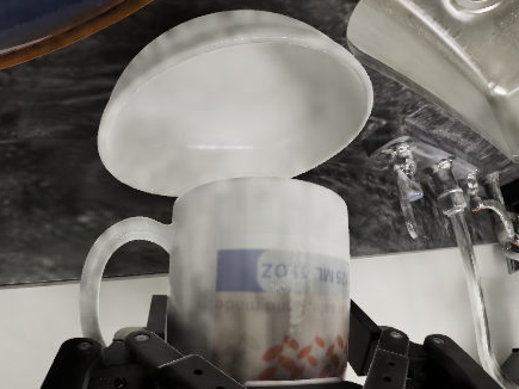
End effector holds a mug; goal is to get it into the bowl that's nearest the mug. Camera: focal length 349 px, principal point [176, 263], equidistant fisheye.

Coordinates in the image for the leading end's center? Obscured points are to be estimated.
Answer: [260, 209]

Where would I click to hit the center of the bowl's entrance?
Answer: [242, 141]

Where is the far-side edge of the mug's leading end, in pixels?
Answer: [265, 231]

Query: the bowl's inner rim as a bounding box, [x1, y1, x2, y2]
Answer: [105, 44, 366, 195]

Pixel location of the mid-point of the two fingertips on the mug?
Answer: [250, 306]

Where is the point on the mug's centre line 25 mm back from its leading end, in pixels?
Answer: [259, 262]

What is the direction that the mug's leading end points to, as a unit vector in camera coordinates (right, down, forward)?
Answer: [0.06, -0.99, 0.15]

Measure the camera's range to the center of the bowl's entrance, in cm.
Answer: 18.0 cm

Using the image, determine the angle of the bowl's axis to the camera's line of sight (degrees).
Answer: 61

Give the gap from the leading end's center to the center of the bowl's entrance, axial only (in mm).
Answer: 37.5

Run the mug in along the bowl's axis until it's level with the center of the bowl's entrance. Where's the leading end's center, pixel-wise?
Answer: [242, 142]

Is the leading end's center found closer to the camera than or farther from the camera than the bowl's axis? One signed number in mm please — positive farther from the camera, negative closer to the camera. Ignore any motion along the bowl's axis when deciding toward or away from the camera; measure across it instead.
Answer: 1.1

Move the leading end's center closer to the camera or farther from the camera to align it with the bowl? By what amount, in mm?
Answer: 1.1 mm closer
